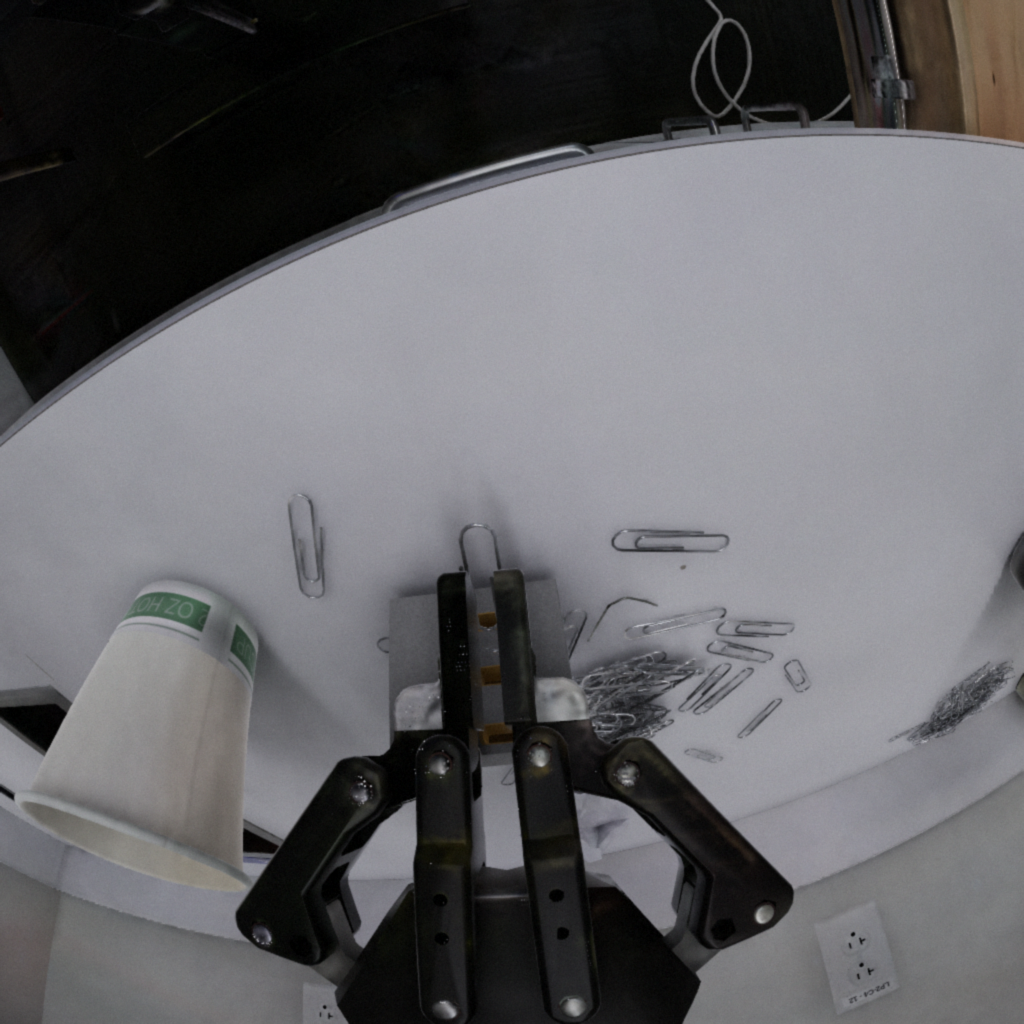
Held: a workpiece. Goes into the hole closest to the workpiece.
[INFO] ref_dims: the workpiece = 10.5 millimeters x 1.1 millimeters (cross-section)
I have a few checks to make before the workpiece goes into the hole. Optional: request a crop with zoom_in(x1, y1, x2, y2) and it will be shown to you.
zoom_in(420, 540, 590, 710)
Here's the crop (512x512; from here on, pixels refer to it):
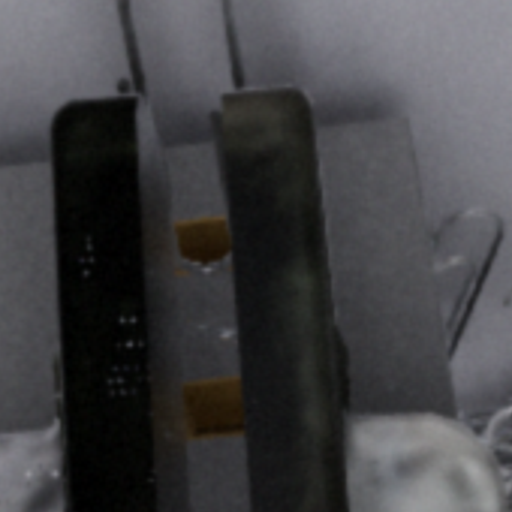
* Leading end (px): (228, 337)
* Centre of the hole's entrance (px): (246, 404)
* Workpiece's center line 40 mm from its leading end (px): (173, 37)
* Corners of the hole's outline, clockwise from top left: (172, 387), (316, 370), (322, 421), (176, 438)
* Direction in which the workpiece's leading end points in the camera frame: [0.09, 0.78, 0.62]
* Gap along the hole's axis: 12.9 mm
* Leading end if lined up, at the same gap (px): (233, 362)
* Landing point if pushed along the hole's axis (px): (242, 380)
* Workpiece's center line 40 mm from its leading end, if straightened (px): (170, 146)
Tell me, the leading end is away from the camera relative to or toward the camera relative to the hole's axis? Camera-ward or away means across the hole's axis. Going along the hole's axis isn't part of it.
Away
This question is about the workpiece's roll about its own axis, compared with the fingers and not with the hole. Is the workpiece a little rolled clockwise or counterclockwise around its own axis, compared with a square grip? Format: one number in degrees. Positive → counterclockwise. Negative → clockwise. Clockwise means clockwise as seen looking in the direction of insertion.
+1
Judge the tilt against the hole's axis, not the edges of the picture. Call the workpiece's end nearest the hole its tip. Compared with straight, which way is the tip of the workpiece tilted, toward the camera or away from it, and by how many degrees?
Toward the camera, 15°
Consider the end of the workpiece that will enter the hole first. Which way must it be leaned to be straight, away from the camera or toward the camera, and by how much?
Away from the camera, 15°
